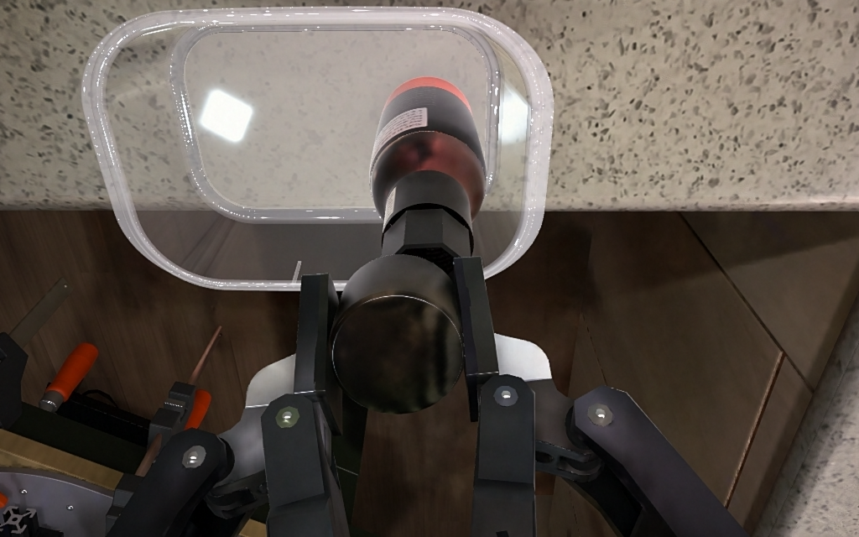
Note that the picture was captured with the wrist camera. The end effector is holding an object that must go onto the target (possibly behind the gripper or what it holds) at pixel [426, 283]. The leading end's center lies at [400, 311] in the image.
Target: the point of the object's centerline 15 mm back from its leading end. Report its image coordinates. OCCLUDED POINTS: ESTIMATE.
[398, 337]
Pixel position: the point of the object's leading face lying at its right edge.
[462, 314]
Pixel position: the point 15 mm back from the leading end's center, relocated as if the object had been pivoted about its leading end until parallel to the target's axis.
[397, 345]
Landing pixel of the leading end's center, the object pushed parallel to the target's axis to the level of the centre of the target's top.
[402, 286]
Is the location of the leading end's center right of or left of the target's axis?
Left
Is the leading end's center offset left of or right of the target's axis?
Left
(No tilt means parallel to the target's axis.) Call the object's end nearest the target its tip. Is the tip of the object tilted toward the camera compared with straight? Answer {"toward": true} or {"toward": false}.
{"toward": false}
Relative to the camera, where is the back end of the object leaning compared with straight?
Toward the camera
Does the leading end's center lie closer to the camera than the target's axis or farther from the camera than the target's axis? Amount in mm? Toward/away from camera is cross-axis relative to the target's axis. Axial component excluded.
2 mm farther
